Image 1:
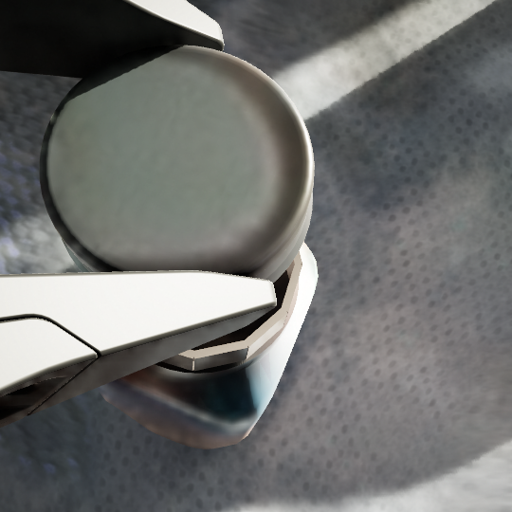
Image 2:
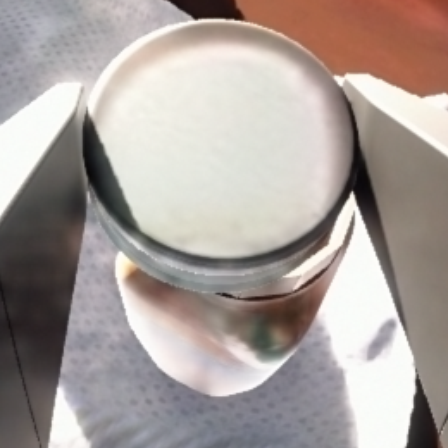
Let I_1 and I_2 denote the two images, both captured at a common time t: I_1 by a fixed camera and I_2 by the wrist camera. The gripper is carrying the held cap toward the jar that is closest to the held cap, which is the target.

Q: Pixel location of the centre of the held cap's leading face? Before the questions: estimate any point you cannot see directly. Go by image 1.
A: (185, 196)

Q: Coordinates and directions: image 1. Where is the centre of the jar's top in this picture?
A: (199, 257)

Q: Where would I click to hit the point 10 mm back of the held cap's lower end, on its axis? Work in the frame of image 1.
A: (180, 169)

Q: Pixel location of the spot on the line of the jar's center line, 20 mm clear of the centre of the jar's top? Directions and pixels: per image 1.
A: (200, 210)

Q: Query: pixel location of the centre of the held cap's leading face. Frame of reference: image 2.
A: (216, 167)

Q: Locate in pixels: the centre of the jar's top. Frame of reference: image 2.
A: (257, 184)

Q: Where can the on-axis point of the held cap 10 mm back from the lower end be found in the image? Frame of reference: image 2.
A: (222, 139)

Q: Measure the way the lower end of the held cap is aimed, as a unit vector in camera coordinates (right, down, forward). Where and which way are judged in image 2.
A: [-0.01, 0.47, 0.88]

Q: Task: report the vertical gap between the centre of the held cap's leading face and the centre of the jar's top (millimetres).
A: 8 mm

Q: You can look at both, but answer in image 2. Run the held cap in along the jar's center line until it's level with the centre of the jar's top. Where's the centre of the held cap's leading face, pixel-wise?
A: (212, 190)

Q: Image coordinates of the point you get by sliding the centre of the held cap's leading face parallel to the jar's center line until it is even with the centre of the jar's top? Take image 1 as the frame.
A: (186, 216)

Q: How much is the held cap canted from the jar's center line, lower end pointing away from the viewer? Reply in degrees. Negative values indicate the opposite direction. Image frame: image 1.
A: 0

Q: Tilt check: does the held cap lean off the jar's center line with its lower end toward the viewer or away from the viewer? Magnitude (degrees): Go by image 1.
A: 0 degrees

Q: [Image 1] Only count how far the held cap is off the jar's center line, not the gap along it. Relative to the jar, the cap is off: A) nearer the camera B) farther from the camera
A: B

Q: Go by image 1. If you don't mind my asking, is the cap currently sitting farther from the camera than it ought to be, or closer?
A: farther

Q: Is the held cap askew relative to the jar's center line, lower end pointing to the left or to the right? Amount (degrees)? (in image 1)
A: Right, 5 degrees

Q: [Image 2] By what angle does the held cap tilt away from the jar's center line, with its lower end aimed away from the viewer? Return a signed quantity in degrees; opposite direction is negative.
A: +5

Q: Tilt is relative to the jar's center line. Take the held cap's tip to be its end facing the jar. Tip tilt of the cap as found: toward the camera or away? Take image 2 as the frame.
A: As found, the tip is tilted 5° away from the camera.
